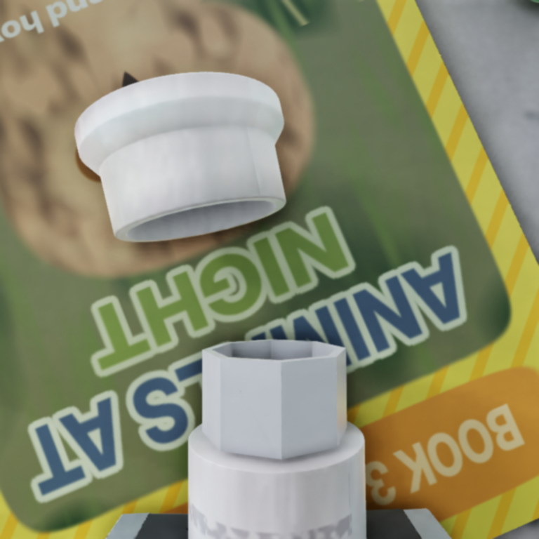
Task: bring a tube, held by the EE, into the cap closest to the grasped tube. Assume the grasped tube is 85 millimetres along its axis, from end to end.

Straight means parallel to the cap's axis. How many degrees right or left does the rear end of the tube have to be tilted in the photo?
12° right.
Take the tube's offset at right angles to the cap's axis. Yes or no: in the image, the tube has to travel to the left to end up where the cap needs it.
Yes
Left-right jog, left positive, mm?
7.1 mm
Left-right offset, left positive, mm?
-7.1 mm
